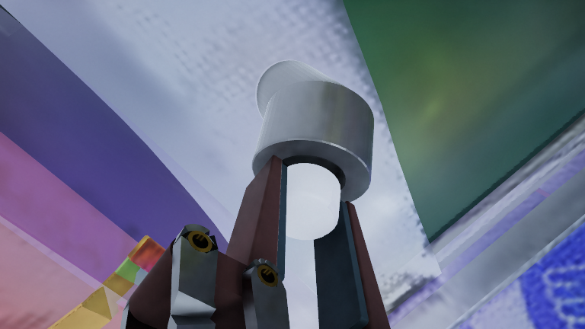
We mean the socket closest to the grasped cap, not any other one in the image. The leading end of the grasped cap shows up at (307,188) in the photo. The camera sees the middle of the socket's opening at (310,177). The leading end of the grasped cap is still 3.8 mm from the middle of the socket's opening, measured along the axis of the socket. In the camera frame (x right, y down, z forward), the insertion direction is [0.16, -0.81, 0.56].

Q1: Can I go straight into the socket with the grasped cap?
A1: Not yet. Tilt the grasped cap's tail end 15° away from the camera, pivoting on its leading end. Move the grasped cap 3.0 mm towards the camera. Then slide it straight in.
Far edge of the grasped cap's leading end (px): (303,210)
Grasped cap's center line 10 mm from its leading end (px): (304,205)
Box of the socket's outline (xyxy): [275, 155, 345, 196]
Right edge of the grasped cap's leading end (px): (340,193)
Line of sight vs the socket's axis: 57°
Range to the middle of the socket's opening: 16.7 cm
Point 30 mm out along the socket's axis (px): (299,242)
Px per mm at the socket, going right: 2.4
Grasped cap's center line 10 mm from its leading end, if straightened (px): (304,209)
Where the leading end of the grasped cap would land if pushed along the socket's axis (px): (308,180)
